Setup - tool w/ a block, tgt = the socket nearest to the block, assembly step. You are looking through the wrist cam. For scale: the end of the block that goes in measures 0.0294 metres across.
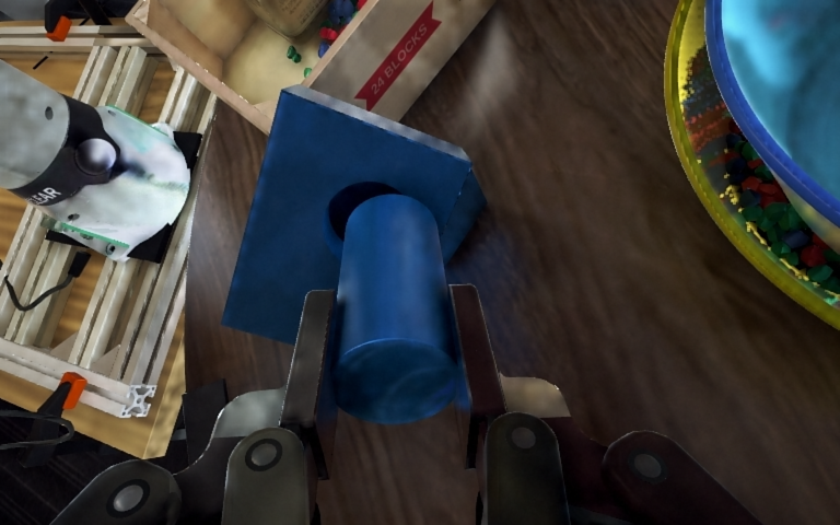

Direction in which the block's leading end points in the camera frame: [-0.06, -0.61, 0.79]
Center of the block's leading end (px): (391, 233)

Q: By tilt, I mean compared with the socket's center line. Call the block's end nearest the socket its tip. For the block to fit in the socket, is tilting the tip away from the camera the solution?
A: Yes

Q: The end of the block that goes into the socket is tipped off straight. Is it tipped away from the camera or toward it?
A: toward

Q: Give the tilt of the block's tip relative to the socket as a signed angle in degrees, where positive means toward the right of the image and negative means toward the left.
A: -2°

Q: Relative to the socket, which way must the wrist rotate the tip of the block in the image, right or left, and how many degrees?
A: Right, 2 degrees
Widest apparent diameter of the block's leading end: 92 px
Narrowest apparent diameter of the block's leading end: 76 px
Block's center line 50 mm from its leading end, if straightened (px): (391, 311)
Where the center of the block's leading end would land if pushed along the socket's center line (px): (391, 229)
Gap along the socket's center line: 4.1 mm
